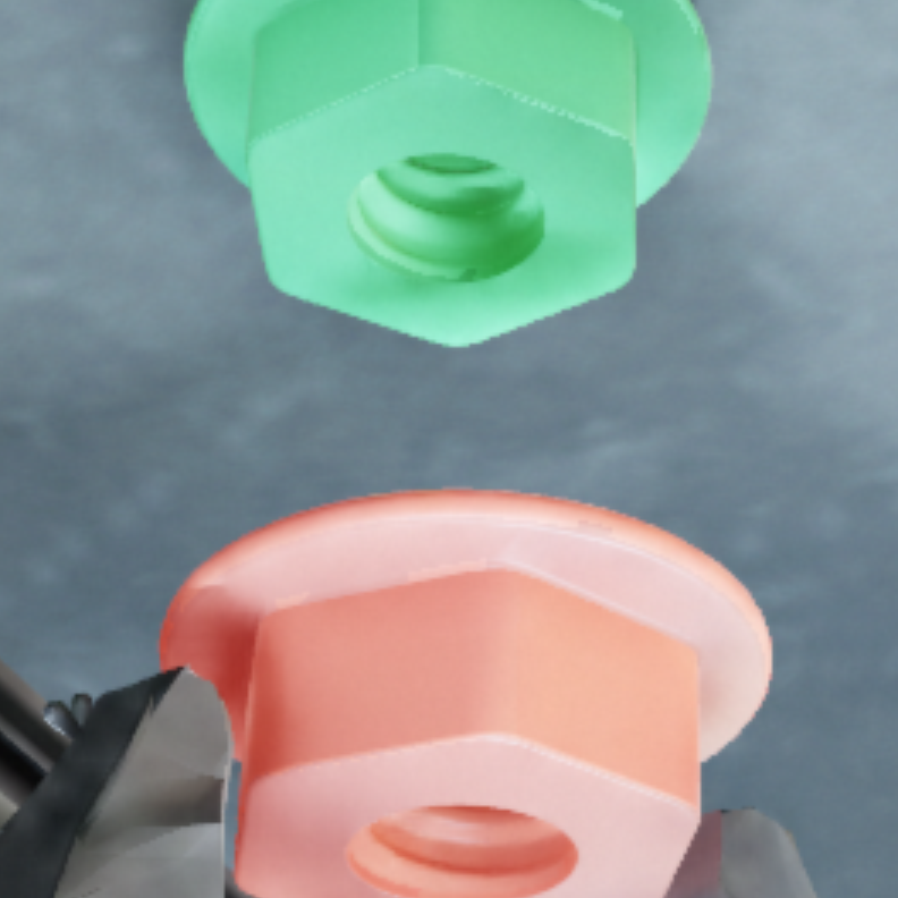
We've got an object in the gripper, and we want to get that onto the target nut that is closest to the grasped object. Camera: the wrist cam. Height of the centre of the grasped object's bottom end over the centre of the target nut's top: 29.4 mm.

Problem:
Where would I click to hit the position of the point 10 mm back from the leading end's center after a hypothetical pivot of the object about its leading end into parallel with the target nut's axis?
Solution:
(465, 810)
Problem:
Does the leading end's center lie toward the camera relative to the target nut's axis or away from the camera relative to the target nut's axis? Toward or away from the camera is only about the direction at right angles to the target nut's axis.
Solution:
Away
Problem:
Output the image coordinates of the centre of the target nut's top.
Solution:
(444, 221)
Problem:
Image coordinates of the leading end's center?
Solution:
(468, 651)
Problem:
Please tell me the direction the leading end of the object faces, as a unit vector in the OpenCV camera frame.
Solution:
[-0.02, -0.82, 0.57]
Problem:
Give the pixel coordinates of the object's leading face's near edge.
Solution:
(474, 480)
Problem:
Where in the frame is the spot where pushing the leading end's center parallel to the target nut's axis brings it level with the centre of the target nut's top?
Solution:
(476, 252)
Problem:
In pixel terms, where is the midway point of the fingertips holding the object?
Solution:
(425, 761)
